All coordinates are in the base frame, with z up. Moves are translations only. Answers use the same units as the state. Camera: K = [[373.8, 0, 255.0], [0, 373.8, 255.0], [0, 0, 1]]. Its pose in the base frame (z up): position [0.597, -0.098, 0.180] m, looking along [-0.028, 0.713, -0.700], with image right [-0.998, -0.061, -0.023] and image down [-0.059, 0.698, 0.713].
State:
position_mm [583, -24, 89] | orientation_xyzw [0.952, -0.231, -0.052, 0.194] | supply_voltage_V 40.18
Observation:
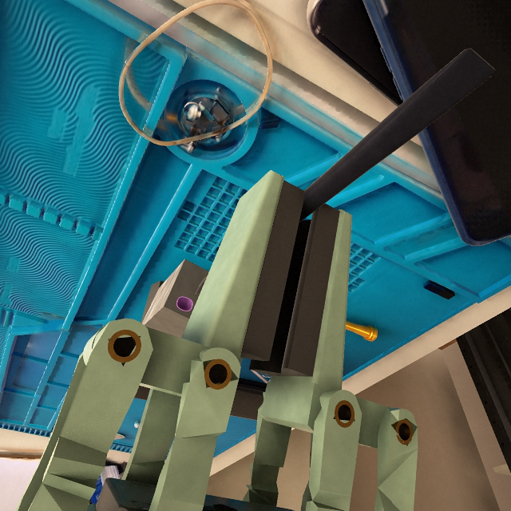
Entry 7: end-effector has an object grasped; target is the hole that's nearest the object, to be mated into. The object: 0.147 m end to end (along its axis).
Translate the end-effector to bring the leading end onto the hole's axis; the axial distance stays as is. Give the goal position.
[579, -24, 83]
